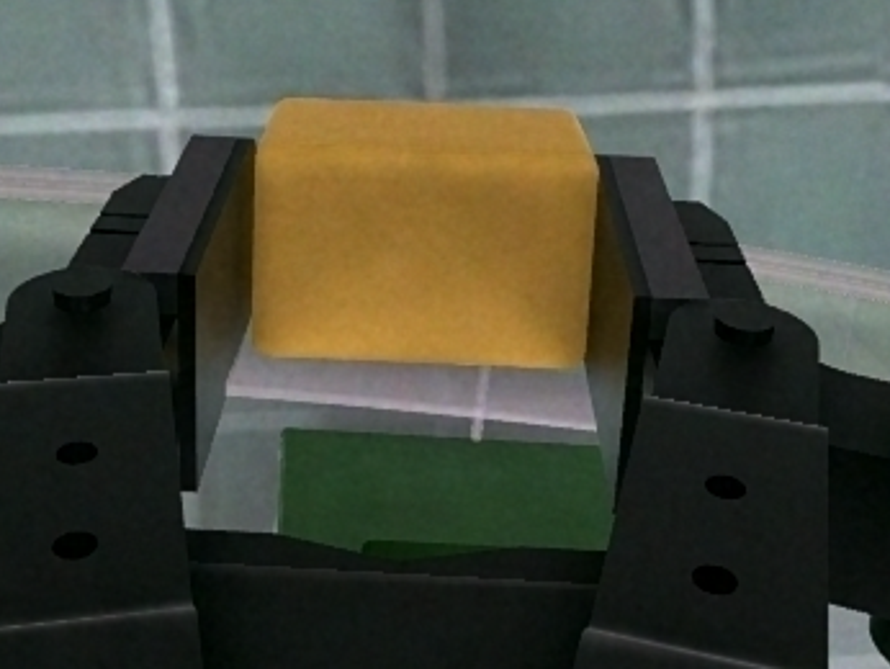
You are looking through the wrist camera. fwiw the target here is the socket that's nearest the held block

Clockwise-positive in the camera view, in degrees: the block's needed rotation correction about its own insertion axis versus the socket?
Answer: -4°
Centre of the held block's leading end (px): (417, 326)
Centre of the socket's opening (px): (519, 599)
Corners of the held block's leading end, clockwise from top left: (271, 284), (564, 296), (585, 375), (250, 361)
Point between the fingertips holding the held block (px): (418, 246)
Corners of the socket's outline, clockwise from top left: (360, 538), (648, 553), (697, 667), (368, 653)
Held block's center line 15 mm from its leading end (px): (423, 201)
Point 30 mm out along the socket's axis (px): (548, 362)
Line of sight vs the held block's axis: 67°
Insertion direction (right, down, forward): [-0.10, 0.98, 0.19]
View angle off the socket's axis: 58°
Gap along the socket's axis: 32.6 mm
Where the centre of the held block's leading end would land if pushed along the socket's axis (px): (391, 585)
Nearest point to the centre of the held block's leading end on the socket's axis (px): (550, 341)
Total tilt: 3°
